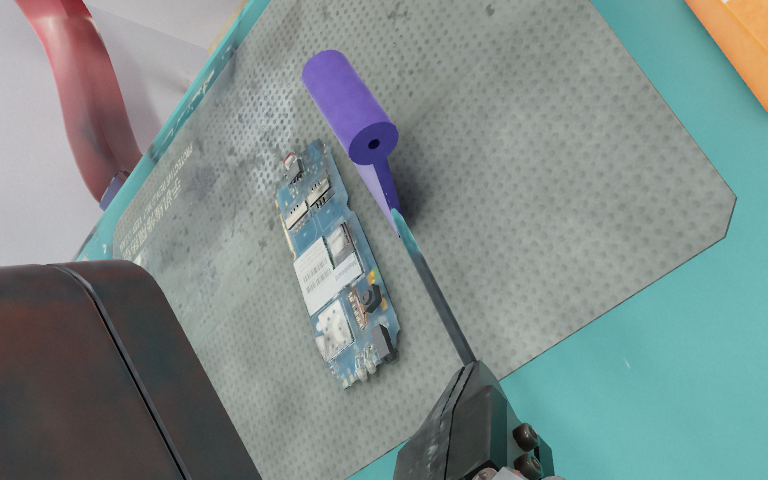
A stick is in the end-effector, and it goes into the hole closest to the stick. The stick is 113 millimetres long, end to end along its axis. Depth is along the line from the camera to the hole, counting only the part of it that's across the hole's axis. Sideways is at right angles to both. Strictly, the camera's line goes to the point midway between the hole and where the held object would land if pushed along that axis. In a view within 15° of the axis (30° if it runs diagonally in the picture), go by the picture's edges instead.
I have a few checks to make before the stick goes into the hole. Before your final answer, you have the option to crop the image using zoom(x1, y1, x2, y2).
zoom(240, 80, 450, 290)
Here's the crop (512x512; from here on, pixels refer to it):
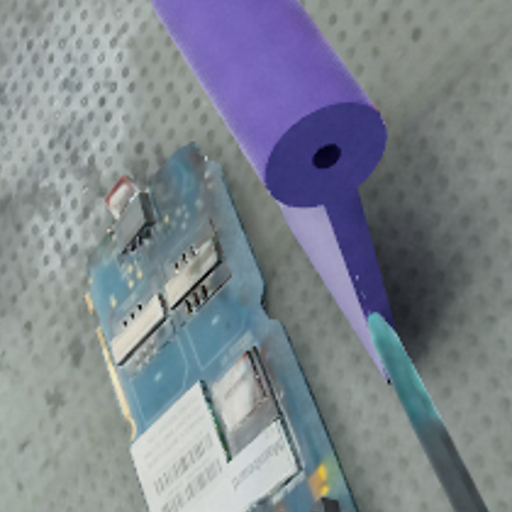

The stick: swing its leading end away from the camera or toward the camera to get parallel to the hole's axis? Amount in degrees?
toward, 4°

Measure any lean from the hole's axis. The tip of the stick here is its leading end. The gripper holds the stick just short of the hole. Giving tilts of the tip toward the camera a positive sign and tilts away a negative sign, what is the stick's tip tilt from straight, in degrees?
-4°

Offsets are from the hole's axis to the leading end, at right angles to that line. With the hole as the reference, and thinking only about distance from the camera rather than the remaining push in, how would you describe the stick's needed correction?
Closer to the camera

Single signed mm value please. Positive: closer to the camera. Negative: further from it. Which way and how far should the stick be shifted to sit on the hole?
2

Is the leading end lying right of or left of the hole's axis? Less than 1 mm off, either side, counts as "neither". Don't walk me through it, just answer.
left
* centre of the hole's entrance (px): [326, 156]
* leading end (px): [373, 318]
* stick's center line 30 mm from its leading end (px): [459, 486]
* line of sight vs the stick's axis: 51°
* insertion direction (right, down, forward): [-0.43, -0.71, 0.55]
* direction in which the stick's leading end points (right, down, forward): [-0.34, -0.72, 0.61]
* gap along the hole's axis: 27 mm
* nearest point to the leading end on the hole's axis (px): [412, 284]
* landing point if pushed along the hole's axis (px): [290, 189]
